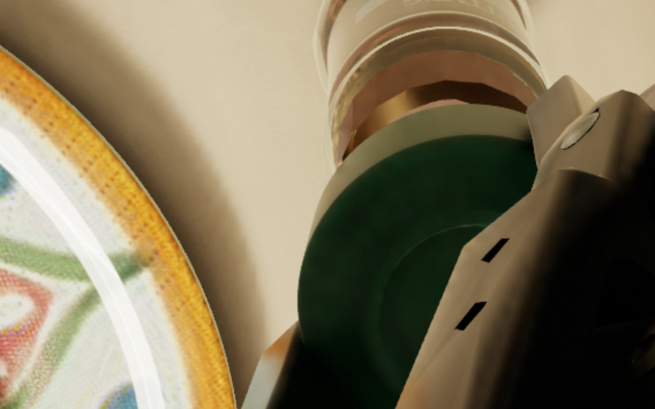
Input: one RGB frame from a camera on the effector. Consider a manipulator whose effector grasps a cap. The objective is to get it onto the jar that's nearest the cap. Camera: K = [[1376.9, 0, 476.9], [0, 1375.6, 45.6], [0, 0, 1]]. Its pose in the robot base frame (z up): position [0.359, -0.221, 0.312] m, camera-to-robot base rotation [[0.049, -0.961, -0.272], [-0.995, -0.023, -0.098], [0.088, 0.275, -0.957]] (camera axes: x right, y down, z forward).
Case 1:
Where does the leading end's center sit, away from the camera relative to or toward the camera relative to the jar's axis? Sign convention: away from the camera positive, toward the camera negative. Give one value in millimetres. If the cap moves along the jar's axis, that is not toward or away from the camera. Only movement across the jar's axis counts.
-5.1
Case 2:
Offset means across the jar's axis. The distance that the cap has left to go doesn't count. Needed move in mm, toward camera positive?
-5.1 mm
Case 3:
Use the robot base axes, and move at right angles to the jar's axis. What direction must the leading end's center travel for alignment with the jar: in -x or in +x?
-x
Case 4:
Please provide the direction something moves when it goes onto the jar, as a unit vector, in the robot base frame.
[0.00, 0.00, -1.00]
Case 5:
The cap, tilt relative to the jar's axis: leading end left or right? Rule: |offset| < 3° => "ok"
ok
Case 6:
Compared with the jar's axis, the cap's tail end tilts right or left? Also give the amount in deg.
Left, 1°
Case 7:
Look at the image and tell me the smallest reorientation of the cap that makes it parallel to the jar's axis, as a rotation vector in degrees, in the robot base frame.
[1, -2, 0]
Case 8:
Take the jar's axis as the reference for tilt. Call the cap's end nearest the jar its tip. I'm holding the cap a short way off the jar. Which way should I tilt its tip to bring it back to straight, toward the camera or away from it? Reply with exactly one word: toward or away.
toward
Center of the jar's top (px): [450, 193]
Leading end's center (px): [465, 252]
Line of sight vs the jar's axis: 22°
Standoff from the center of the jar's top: 33.0 mm
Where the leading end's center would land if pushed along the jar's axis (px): [448, 161]
